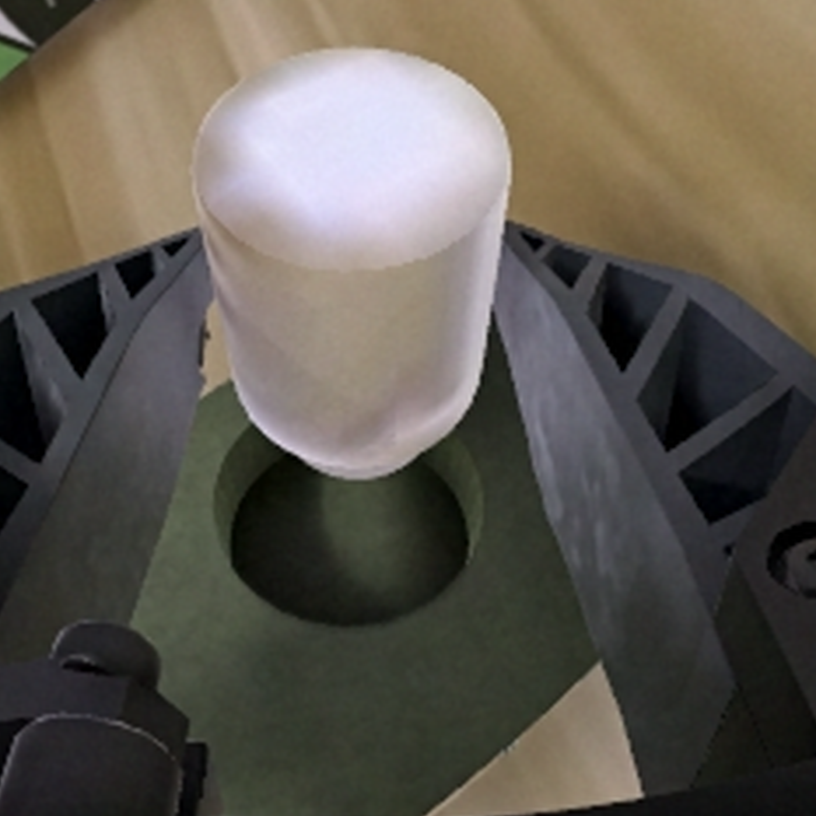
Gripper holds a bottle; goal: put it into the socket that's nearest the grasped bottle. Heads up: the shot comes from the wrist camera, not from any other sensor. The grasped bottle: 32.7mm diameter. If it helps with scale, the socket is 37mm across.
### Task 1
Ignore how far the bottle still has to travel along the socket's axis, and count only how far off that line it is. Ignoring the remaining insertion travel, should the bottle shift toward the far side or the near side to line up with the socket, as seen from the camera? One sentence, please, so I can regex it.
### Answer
It should shift toward the near side.
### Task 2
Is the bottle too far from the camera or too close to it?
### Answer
Too far from the camera, by 13.7 mm.
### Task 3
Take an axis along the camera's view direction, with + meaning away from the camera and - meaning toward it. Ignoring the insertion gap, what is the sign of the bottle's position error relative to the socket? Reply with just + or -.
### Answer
+
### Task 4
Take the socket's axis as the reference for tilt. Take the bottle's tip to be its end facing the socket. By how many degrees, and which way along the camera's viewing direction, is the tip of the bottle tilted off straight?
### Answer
4° toward the camera
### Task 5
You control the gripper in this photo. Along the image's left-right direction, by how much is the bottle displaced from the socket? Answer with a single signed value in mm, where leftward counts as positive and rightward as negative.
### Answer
-1.6 mm
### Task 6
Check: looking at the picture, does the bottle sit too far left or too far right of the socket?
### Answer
Too far right
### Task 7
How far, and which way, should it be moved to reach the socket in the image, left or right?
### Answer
1.6 mm left
